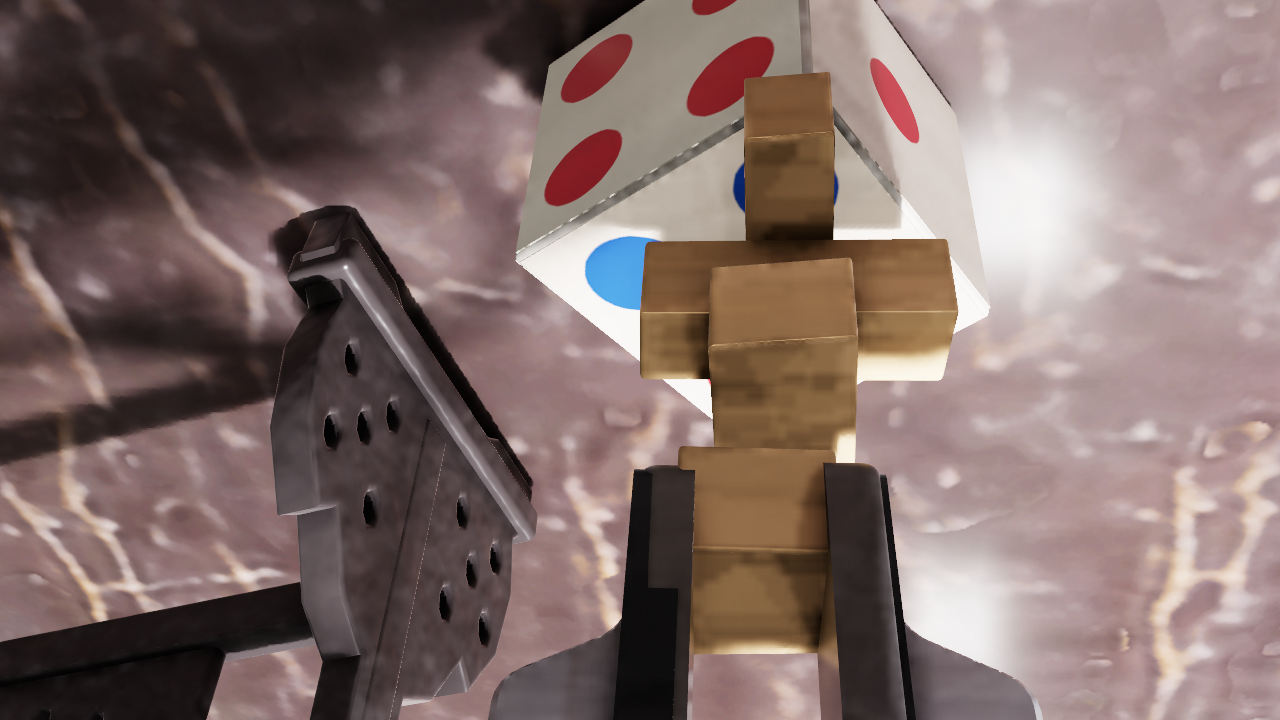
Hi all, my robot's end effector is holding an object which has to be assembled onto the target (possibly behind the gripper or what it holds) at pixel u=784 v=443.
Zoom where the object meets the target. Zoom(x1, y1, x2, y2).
zoom(430, 140, 980, 690)
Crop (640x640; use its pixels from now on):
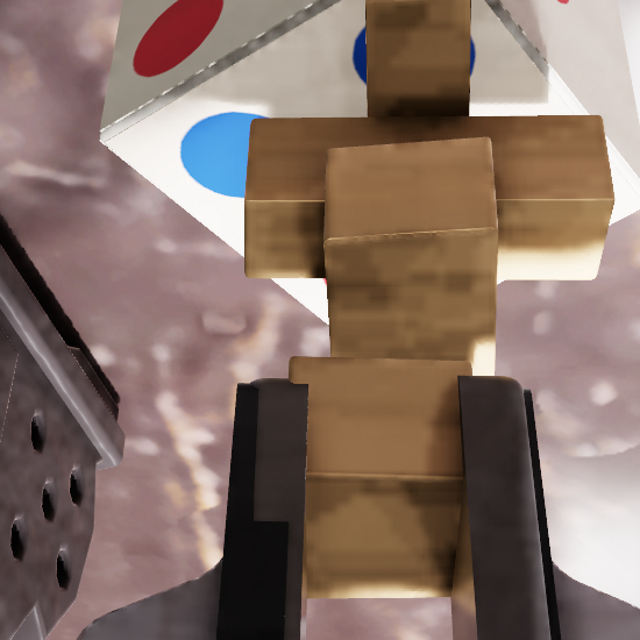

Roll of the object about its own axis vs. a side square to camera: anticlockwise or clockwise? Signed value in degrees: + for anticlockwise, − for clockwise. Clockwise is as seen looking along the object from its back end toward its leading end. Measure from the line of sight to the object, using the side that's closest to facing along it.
1

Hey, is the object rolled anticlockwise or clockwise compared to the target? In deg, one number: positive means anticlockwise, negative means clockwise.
0

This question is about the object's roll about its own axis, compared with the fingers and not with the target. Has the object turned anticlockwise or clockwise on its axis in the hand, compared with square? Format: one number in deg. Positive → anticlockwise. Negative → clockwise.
3

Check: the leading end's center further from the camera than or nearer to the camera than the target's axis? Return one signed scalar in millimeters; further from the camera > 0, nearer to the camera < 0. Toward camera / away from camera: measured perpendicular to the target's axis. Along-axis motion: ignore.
-5.4

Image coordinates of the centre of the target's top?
(411, 353)

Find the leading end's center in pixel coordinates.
(382, 418)

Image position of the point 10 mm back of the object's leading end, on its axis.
(384, 498)

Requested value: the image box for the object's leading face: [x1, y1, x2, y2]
[288, 350, 471, 481]

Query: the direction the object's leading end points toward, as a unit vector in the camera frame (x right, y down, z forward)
[0.04, -0.71, 0.71]

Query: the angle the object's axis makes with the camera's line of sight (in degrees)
50°

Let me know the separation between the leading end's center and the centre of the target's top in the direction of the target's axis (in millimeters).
13.6 mm

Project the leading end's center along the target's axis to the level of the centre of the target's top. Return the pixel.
(382, 320)
